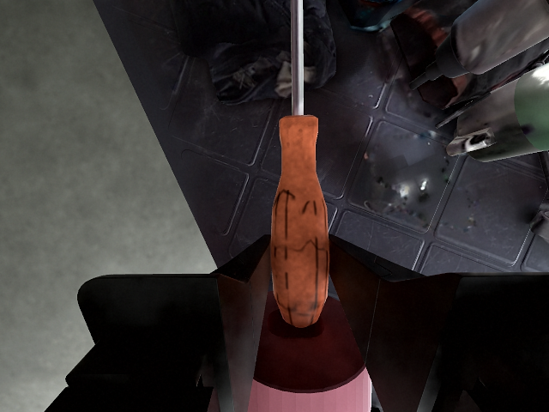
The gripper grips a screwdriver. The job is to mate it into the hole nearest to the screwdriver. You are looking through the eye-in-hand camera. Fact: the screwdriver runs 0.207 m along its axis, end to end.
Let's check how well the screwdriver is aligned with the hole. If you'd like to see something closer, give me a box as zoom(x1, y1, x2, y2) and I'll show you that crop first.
zoom(170, 80, 450, 360)
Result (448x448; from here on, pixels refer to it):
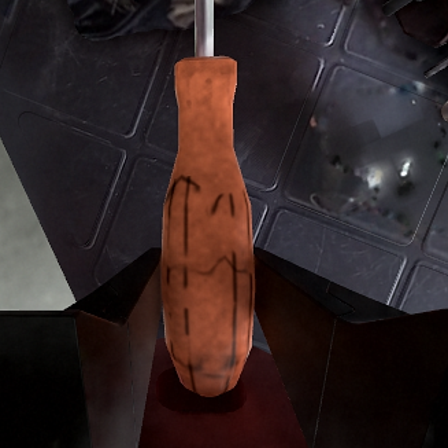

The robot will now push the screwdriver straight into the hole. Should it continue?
Not yet. Swing the screwdriver's back end 4 deg further from the camera, pivoting on its leading end. Move the screwdriver 3 mm to the left. Then guide it straight in.

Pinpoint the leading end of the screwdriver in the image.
[207, 386]

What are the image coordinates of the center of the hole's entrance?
[200, 386]

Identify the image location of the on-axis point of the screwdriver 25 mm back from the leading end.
[207, 318]

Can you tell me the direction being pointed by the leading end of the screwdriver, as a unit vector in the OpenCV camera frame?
[0.02, 0.99, 0.11]

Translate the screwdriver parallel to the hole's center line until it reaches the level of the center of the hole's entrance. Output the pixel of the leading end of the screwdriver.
[207, 388]

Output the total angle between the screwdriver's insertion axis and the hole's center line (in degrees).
4
